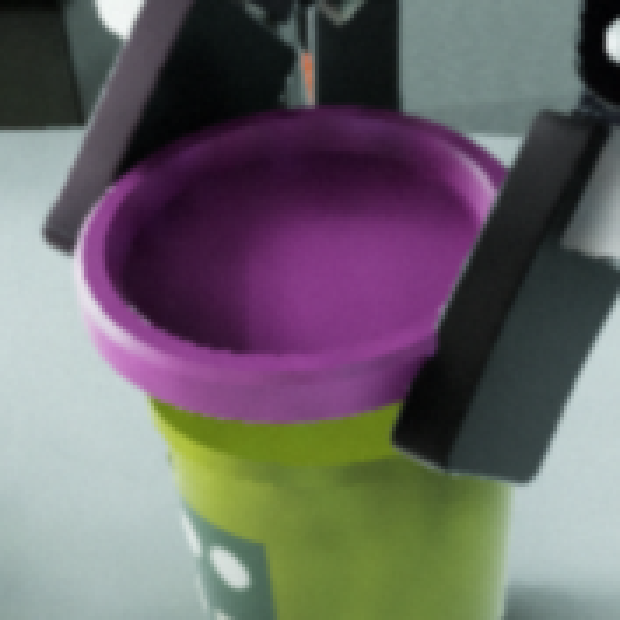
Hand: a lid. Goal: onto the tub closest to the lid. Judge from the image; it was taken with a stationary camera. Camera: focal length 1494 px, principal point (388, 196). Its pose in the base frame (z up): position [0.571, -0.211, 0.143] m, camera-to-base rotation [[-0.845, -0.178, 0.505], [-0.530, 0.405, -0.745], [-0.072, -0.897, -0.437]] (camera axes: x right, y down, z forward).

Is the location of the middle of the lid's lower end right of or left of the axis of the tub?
Left
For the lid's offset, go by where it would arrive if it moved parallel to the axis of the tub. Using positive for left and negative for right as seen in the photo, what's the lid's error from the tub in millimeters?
+2.8 mm
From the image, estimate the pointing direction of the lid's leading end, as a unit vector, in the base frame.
[0.09, -0.13, -0.99]
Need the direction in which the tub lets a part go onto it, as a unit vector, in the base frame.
[0.00, 0.00, -1.00]
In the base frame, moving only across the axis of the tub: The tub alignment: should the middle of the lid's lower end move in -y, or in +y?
-y
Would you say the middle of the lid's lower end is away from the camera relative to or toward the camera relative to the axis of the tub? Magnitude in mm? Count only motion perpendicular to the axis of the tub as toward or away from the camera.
Toward, 5.2 mm
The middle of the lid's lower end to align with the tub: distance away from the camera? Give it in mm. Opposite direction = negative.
5.2
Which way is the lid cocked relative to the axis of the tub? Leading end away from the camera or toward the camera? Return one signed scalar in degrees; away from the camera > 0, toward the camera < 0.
9
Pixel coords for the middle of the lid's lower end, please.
(306, 268)
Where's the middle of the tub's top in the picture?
(339, 347)
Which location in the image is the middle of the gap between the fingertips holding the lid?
(269, 381)
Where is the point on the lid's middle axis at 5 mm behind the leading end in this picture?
(302, 232)
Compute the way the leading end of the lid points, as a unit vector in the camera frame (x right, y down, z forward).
[0.06, 0.82, 0.58]
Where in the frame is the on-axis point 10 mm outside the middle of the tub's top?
(332, 273)
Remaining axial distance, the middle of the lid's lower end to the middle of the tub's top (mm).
13.9 mm
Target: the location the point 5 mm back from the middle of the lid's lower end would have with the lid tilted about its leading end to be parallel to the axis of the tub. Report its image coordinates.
(302, 228)
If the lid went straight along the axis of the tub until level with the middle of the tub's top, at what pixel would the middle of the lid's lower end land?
(318, 373)
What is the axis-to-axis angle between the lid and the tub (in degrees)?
9 degrees
